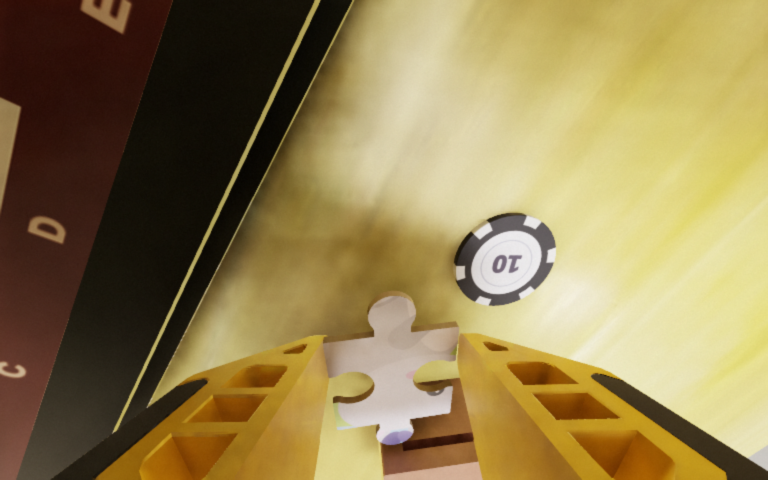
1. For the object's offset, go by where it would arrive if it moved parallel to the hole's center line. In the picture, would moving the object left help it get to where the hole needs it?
No
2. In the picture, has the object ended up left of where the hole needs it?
Yes
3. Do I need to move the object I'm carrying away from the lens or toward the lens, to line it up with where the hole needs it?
I need to move it away from the lens.
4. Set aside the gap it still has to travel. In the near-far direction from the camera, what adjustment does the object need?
Move it farther from the camera.
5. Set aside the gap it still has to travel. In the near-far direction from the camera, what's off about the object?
It's too near the camera.
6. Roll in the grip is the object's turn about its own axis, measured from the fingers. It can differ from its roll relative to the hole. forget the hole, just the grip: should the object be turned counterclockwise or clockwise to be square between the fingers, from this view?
clockwise
